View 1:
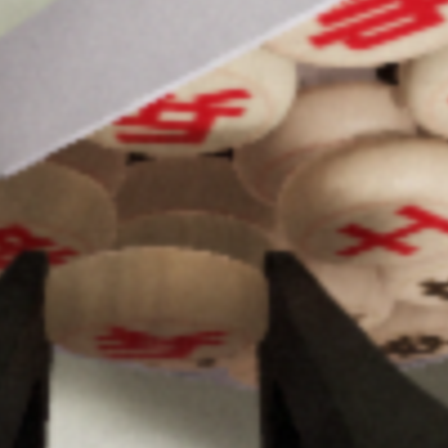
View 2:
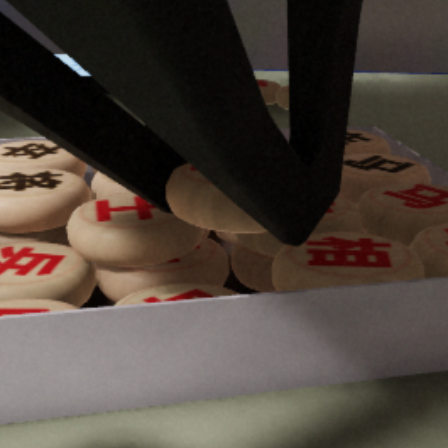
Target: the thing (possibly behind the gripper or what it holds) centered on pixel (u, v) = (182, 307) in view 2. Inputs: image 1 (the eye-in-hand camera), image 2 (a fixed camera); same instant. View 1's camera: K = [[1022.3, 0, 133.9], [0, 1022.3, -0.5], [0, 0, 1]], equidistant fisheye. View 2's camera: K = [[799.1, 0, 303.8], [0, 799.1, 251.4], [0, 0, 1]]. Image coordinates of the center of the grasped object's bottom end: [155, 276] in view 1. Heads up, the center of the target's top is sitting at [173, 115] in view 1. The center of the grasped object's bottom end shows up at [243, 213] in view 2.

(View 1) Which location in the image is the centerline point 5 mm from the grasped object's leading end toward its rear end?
[155, 318]

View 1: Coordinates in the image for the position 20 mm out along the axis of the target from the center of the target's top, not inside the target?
[174, 295]

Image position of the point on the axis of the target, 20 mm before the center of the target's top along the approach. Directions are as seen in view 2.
[179, 195]

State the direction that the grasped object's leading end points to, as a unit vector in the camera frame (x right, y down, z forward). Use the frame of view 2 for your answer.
[-0.04, 0.94, 0.34]

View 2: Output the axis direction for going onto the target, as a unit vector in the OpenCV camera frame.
[-0.03, 0.93, 0.36]

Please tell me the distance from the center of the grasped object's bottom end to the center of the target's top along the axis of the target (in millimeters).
13.3

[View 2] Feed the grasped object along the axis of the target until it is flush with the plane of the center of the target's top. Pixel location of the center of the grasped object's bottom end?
[243, 282]

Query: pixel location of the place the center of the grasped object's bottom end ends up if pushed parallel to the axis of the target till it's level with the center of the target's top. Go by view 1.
[156, 170]

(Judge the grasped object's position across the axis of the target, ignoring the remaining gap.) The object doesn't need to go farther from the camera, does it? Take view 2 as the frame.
No, it doesn't.

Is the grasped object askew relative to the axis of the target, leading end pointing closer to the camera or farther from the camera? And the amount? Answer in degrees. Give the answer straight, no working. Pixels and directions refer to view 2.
1.2° closer

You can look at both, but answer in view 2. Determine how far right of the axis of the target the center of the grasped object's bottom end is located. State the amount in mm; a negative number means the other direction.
10.7

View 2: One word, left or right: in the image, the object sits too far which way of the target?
right
